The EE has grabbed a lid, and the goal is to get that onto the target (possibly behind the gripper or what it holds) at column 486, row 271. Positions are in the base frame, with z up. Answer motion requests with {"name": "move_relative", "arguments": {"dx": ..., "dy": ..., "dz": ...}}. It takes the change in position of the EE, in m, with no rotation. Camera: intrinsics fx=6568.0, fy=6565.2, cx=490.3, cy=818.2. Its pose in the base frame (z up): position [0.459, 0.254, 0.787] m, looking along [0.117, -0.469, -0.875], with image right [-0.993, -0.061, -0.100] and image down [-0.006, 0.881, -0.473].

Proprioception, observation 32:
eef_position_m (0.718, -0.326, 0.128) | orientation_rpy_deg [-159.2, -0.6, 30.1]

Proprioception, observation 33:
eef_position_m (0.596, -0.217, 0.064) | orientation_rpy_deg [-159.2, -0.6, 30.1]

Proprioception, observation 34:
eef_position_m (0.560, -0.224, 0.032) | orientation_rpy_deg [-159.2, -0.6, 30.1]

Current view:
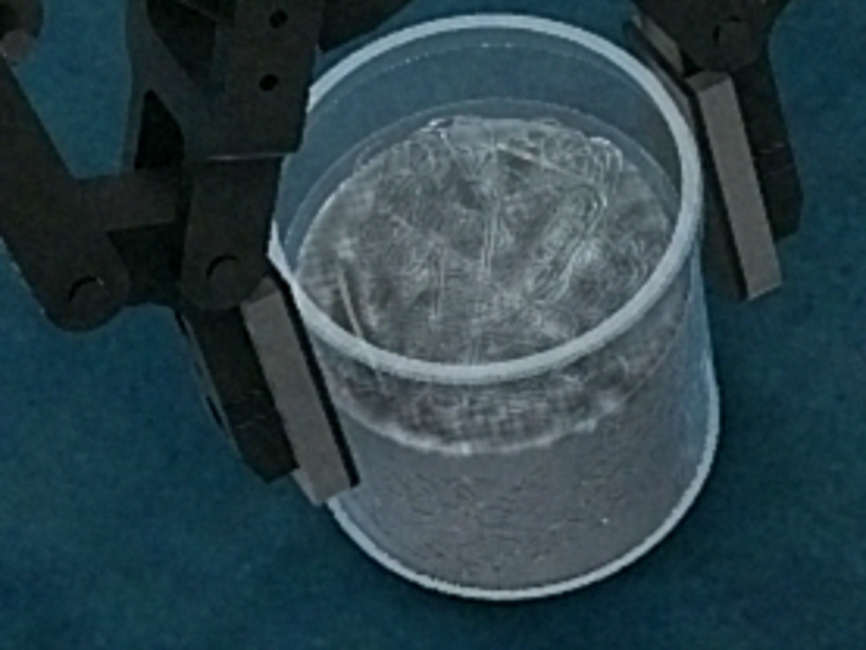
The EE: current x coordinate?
0.560 m
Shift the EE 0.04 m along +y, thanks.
{"name": "move_relative", "arguments": {"dx": 0.000, "dy": 0.040, "dz": 0.000}}
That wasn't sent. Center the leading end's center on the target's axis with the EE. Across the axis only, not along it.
{"name": "move_relative", "arguments": {"dx": 0.001, "dy": -0.002, "dz": 0.000}}
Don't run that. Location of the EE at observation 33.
(0.596, -0.217, 0.064)
